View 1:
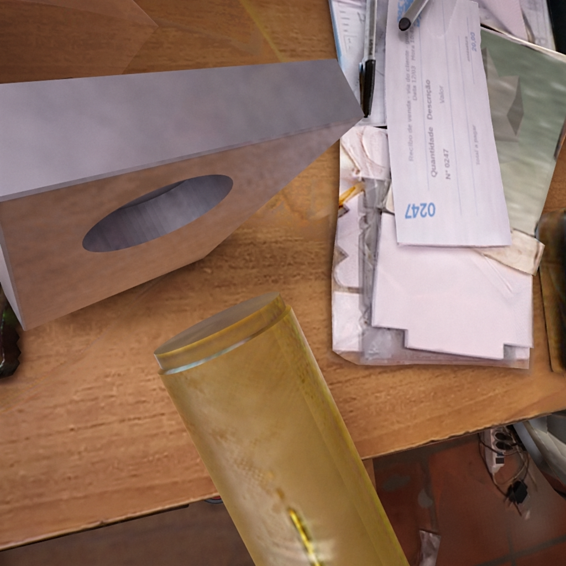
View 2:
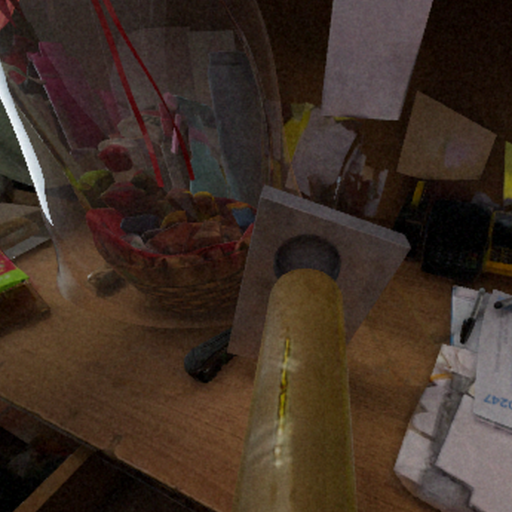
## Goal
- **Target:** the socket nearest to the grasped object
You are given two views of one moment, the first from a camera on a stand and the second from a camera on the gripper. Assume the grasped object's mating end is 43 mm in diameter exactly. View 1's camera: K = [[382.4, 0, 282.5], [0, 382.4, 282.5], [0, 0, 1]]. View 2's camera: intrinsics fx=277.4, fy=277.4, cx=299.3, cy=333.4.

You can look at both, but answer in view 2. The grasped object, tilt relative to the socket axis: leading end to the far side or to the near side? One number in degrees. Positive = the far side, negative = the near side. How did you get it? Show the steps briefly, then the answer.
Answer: Leading end at (306, 296)
50 mm back along its center line: (302, 366)
If it were straight, that would be at (304, 359)
The difference has a component of 6.6 px to the far side
At about 1.35 px/mm, that's 6.6 / 1.35 = 4.9 mm
Its rear end leans asin(4.9 / 50) = 6° that way, so its leading end points to the near side
Answer: -6

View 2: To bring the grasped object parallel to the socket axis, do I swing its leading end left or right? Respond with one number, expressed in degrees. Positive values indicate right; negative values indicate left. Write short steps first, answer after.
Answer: Leading end at (306, 296)
50 mm back along its center line: (302, 366)
If it were straight, that would be at (304, 359)
The difference has a component of 1.9 px left
At about 2.09 px/mm, that's 1.9 / 2.09 = 0.9 mm
Its rear end leans asin(0.9 / 50) = 1° that way, so its leading end points right
Answer: -1

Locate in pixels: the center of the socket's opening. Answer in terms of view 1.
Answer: (162, 216)

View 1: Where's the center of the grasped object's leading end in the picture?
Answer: (218, 320)

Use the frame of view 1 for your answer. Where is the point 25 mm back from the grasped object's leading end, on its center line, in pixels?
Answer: (253, 394)

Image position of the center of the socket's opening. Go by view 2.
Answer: (306, 266)

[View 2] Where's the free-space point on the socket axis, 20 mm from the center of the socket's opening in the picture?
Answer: (306, 283)

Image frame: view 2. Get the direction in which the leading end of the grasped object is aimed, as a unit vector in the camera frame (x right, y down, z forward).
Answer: [0.05, -0.76, 0.64]

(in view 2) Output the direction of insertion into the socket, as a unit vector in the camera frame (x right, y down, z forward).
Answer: [0.03, -0.70, 0.72]

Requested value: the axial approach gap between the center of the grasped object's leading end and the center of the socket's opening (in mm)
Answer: 35.2

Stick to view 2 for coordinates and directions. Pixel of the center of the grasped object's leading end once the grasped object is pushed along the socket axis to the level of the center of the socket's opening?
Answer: (307, 265)

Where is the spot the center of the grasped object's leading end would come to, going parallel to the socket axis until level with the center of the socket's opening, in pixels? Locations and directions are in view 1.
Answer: (163, 215)
